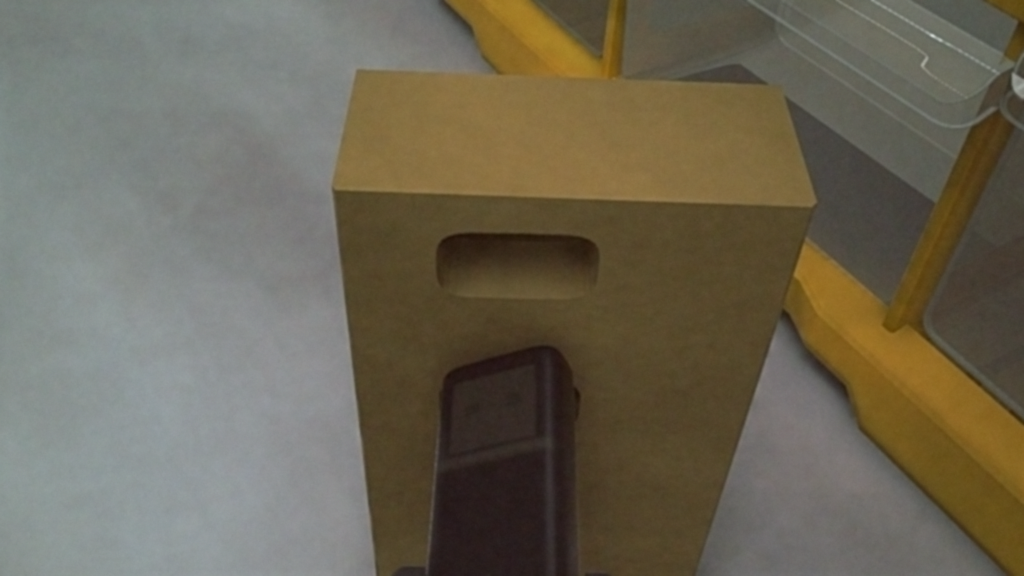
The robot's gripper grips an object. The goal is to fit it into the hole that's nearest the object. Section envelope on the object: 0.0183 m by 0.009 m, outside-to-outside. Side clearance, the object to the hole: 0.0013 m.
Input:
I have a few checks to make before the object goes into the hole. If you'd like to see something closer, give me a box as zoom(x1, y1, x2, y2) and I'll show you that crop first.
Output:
zoom(320, 146, 750, 576)
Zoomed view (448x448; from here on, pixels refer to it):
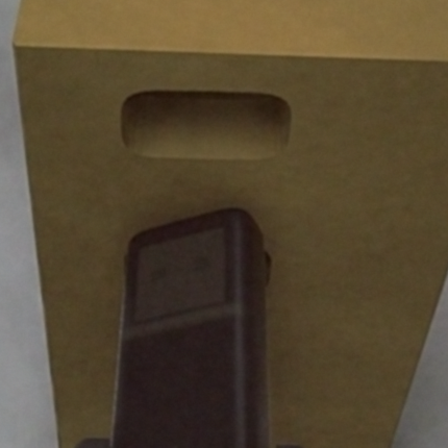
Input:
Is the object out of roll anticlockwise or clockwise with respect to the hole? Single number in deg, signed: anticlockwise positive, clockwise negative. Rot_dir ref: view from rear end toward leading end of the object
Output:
24
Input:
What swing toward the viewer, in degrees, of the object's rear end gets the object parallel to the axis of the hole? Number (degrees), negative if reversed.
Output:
1
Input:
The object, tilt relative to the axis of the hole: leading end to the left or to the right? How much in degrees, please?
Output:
0°
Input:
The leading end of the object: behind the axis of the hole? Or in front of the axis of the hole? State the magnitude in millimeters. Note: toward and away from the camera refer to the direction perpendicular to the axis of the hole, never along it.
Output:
in front, 9.3 mm
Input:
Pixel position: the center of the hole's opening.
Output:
x=197, y=269
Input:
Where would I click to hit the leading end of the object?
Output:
x=195, y=234
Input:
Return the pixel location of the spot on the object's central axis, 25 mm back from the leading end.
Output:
x=191, y=397
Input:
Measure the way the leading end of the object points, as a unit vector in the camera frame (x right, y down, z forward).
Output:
[0.02, -0.72, 0.70]
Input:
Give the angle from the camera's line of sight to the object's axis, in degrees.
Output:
50°
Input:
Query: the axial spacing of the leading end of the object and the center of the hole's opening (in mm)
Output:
1.3 mm
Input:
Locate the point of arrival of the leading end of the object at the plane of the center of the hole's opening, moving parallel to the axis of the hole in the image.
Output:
x=195, y=227
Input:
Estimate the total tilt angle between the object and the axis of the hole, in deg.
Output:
1°
